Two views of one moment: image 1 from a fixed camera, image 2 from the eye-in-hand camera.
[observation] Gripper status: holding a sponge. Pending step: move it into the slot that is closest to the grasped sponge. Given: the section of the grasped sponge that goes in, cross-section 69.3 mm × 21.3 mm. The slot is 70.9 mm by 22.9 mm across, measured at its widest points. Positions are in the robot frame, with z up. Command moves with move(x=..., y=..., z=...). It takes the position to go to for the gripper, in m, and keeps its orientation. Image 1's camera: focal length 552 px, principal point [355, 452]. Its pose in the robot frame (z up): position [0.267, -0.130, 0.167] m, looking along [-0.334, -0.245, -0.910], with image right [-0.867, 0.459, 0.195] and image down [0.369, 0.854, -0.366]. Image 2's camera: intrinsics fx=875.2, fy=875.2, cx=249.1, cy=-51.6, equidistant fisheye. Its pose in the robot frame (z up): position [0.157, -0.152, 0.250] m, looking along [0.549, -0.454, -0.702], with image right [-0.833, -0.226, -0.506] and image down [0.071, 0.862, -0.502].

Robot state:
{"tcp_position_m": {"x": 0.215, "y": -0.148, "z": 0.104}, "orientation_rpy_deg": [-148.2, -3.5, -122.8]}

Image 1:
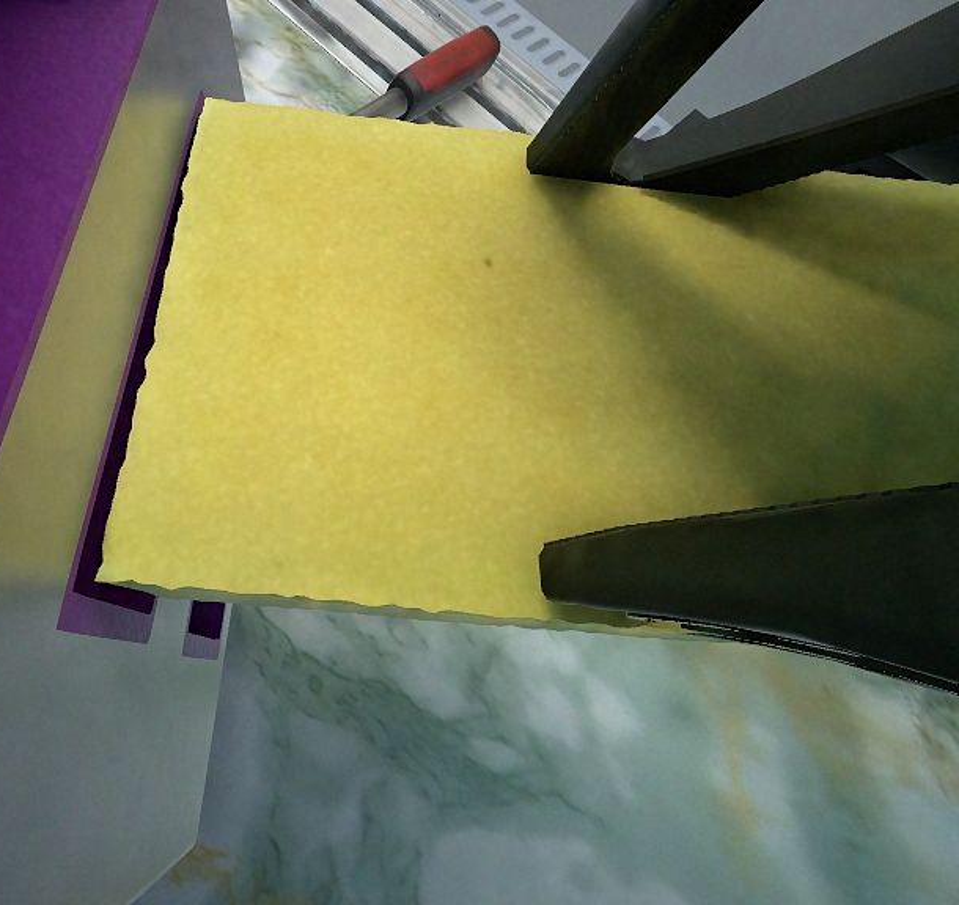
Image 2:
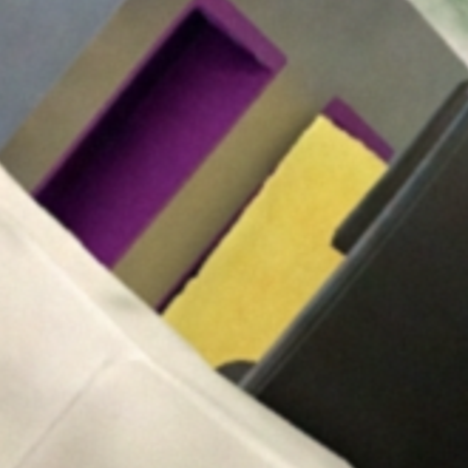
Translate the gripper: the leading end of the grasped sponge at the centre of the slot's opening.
move(x=0.215, y=-0.148, z=0.102)
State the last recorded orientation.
[-148.2, -3.5, -122.8]
